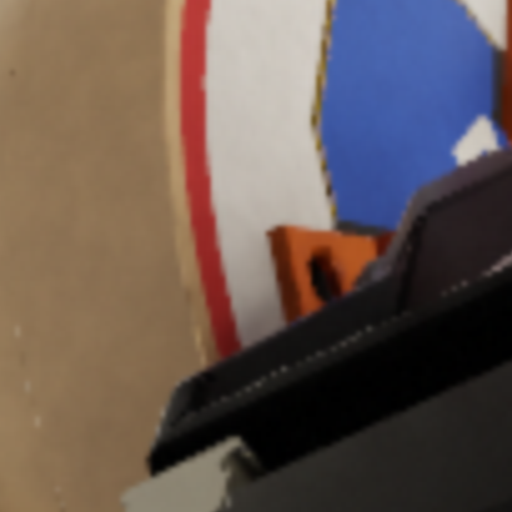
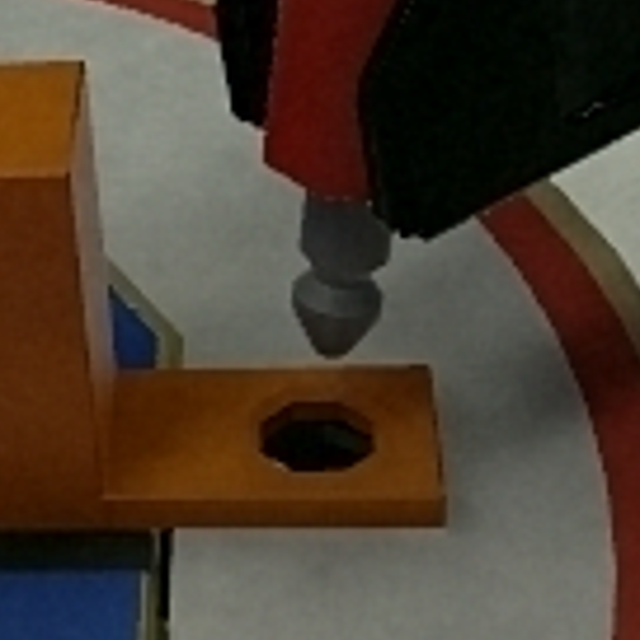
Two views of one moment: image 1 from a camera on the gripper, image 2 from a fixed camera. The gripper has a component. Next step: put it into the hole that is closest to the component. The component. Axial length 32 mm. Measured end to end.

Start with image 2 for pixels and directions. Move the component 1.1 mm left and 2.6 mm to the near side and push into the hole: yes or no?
No. Tilt the component's tail end 8° left and 3° to the near side, pivoting on its leading end. Then make that move, and slide it straight in.
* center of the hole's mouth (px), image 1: [329, 279]
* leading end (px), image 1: [357, 288]
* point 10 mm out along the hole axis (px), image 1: [393, 257]
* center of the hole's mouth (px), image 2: [316, 427]
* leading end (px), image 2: [329, 351]
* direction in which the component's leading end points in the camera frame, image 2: [-0.03, 0.88, 0.47]
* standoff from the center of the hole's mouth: 4.5 mm
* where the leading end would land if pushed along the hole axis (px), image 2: [332, 402]
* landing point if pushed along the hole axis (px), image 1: [329, 298]
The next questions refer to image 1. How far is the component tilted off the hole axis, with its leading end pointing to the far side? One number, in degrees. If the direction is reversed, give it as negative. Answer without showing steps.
9
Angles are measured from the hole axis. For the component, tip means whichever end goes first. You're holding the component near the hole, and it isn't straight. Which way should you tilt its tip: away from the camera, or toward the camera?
toward
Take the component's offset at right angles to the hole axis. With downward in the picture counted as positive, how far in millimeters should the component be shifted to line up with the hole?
-2.3 mm
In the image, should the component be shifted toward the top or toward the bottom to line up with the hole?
Toward the top
